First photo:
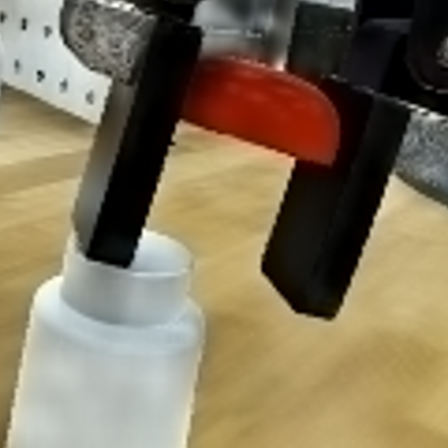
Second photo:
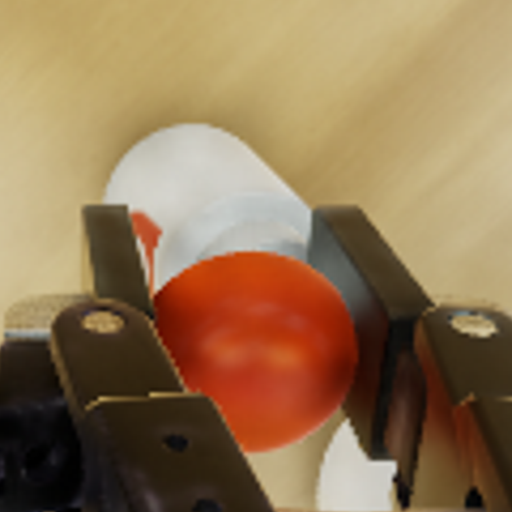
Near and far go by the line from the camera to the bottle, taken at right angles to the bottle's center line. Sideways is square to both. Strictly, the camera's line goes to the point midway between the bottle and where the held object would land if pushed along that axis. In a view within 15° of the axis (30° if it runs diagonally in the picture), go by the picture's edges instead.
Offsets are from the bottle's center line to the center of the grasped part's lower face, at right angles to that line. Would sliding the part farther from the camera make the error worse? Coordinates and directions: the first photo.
No

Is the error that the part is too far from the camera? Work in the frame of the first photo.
No

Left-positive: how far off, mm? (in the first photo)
-14.7 mm

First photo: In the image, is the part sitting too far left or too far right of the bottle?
Right

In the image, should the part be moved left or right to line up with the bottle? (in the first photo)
Left

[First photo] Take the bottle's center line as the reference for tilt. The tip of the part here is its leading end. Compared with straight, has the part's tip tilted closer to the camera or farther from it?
Closer to the camera.

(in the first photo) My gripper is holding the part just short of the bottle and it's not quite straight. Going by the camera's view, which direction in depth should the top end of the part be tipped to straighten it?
Toward the camera

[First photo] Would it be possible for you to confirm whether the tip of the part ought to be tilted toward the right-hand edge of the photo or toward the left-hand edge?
It ought to be tilted toward the right-hand edge.
